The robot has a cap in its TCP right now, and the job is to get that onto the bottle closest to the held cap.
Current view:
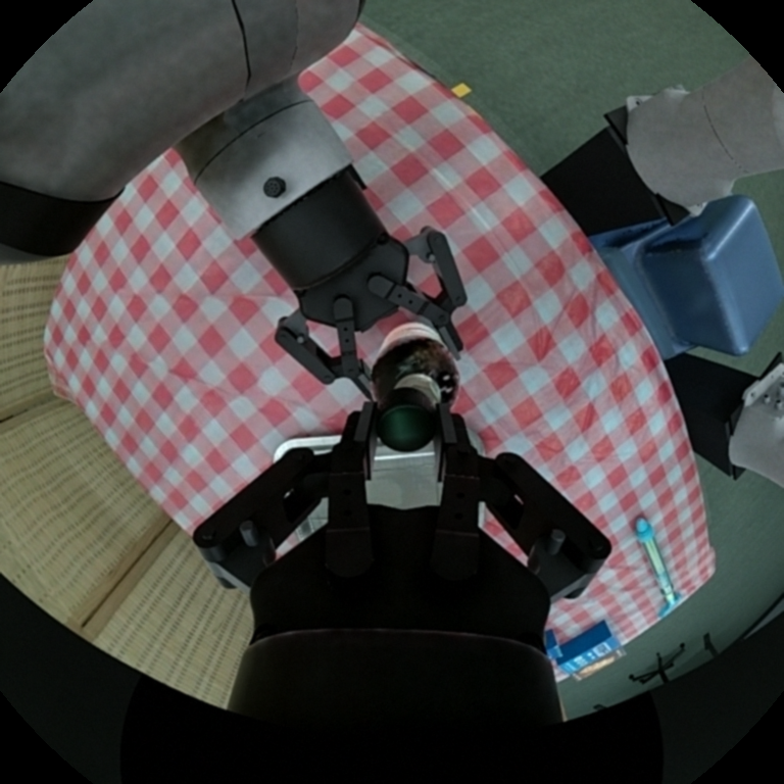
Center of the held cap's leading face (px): [406, 411]
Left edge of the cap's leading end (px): [378, 413]
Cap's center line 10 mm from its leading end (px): [405, 422]
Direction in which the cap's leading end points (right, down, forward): [0.05, -0.46, 0.89]
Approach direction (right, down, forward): [0.04, -0.28, 0.96]
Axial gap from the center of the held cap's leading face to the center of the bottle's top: 10 mm
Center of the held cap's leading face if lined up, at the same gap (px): [418, 412]
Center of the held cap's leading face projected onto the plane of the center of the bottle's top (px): [406, 405]
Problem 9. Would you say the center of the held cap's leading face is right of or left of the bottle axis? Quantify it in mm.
Left, 6 mm
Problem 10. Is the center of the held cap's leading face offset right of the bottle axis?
No
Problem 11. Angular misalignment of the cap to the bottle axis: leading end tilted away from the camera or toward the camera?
Toward
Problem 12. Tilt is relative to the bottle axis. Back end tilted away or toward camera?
away
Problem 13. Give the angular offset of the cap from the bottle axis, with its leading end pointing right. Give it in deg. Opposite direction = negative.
1
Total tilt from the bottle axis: 11°
